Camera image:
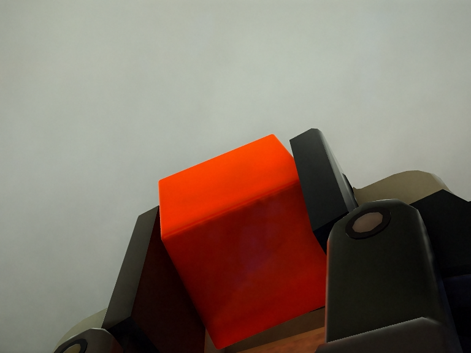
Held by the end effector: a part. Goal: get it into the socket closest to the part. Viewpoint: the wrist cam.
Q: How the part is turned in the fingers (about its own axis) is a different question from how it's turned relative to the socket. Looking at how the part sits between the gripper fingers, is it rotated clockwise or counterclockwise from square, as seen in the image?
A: Counterclockwise
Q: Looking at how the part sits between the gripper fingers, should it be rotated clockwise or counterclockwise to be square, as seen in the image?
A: Clockwise
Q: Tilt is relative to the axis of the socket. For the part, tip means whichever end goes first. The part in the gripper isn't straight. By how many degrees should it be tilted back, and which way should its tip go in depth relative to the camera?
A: 5°, tip toward the camera
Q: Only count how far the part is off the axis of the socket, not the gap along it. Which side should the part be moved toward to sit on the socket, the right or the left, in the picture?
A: left
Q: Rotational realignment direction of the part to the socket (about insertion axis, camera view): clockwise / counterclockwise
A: clockwise
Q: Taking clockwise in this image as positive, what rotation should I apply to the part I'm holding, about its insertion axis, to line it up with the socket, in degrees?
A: +9°
